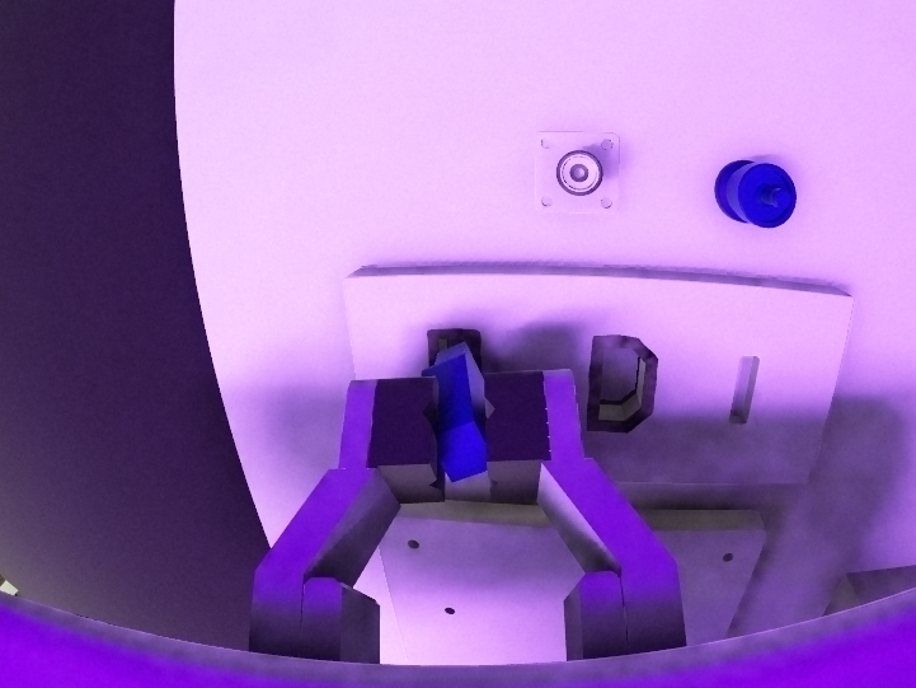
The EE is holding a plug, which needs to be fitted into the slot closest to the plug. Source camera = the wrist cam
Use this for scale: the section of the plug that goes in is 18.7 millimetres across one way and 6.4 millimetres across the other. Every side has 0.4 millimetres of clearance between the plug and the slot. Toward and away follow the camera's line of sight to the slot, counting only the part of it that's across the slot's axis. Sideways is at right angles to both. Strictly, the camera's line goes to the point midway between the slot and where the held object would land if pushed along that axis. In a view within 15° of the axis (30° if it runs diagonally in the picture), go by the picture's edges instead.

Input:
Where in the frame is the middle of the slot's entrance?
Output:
(456, 379)
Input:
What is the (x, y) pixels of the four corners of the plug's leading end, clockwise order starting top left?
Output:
(437, 352), (465, 341), (500, 413), (474, 423)
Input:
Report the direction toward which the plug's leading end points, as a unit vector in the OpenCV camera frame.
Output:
[0.00, -0.45, 0.89]
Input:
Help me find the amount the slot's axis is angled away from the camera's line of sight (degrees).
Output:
27.2
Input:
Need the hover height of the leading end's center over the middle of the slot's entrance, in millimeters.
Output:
4
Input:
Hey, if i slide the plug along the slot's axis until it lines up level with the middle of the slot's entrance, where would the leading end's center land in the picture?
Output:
(473, 376)
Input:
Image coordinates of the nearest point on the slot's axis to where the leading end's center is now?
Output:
(452, 387)
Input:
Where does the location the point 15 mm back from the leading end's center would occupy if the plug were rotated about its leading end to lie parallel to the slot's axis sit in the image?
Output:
(456, 417)
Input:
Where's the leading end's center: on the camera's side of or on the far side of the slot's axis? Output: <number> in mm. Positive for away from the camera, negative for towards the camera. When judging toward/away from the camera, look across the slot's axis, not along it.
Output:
-3
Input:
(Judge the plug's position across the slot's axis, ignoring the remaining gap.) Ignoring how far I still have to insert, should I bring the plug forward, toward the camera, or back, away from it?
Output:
I should bring it back.
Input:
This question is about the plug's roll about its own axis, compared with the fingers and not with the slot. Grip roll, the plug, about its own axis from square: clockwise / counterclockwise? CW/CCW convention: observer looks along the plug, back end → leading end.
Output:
counterclockwise
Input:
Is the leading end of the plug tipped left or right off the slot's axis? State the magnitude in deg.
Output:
6.9° left
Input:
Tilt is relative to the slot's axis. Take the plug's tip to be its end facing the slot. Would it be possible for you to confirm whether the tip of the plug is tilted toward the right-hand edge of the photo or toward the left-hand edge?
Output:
It is tilted toward the left-hand edge.
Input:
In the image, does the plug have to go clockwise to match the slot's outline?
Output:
Yes.
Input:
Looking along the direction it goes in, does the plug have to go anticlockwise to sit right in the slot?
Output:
No
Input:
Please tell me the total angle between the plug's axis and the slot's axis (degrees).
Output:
7.3
